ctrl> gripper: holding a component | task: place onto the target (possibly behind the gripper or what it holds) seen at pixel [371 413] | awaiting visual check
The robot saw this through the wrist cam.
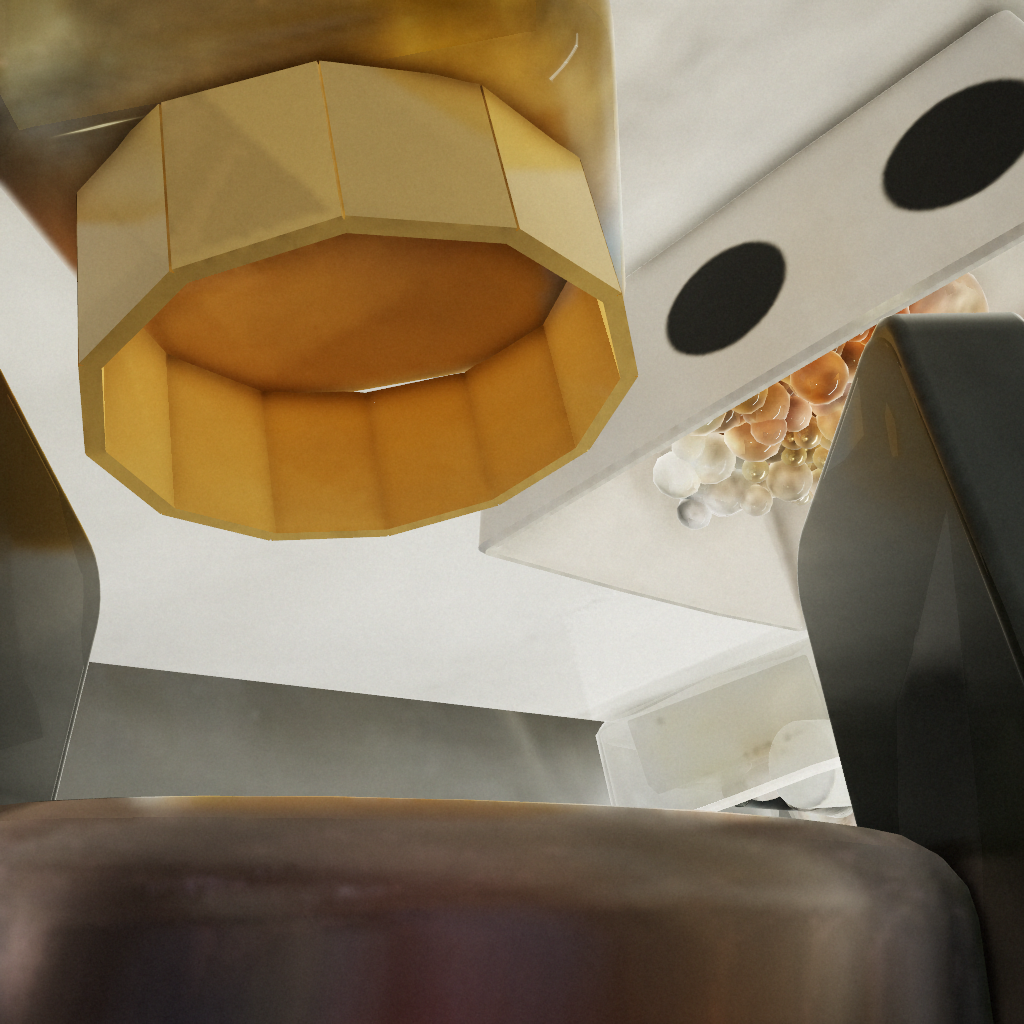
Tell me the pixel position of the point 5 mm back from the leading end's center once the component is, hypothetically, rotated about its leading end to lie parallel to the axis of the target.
[461, 944]
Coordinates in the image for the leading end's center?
[443, 834]
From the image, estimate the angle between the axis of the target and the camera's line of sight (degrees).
57
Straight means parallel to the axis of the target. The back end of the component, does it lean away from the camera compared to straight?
Yes
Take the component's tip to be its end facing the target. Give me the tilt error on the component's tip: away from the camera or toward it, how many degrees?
Toward the camera, 7°
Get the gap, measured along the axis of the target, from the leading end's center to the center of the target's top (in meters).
0.0315
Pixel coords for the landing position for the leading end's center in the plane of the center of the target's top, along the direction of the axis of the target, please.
[358, 316]
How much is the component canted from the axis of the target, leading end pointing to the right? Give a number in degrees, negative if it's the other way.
+12
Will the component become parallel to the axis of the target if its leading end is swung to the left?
yes
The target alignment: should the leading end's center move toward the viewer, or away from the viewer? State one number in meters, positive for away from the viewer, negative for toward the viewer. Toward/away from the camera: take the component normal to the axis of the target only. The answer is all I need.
+0.0108
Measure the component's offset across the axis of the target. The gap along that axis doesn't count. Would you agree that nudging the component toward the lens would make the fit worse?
Yes
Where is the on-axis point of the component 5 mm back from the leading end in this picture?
[438, 947]
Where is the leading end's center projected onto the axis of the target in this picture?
[445, 870]
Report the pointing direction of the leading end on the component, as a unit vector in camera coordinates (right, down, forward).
[0.02, -0.93, 0.36]
